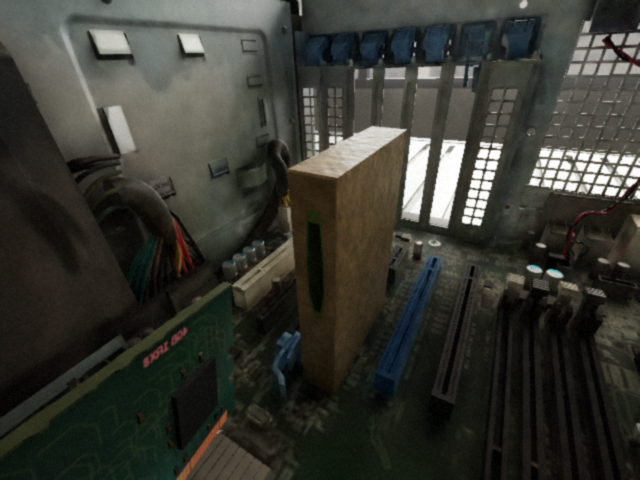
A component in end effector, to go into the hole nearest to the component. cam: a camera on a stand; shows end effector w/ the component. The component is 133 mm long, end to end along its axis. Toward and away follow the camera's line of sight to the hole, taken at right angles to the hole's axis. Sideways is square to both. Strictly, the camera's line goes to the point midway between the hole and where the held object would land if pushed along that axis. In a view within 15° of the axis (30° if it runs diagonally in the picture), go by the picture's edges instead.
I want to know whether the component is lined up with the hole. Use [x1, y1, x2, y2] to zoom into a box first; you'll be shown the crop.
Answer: [70, 120, 430, 480]
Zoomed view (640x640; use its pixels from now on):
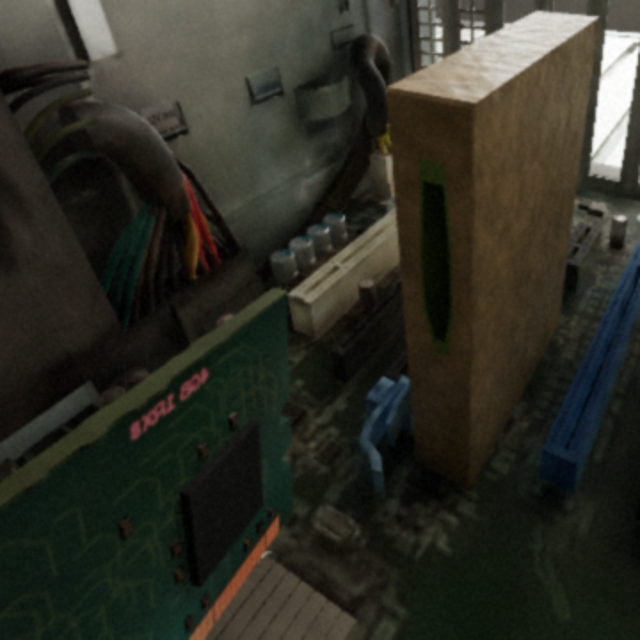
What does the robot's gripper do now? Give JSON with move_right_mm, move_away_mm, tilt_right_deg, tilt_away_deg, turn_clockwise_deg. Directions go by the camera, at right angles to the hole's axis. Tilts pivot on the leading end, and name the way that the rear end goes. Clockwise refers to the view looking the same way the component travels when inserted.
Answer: {"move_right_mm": 1.9, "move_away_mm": 2.1, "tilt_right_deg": -2, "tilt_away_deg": 18, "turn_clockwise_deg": 0}
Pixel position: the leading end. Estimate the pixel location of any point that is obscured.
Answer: [284, 407]
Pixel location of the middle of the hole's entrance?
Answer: [436, 269]
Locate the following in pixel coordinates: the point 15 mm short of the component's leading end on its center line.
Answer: [188, 514]
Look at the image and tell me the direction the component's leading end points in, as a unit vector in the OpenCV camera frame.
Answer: [0.30, -0.30, 0.91]
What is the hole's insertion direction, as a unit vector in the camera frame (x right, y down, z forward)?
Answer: [0.50, -0.47, 0.73]
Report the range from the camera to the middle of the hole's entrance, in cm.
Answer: 8.7 cm
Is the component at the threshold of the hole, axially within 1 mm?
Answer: No
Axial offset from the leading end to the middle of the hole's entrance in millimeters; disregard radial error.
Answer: 33.3 mm
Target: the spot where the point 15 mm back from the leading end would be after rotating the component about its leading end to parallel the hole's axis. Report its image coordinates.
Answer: [170, 525]
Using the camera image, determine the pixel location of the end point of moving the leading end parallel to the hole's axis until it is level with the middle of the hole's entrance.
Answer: [433, 255]
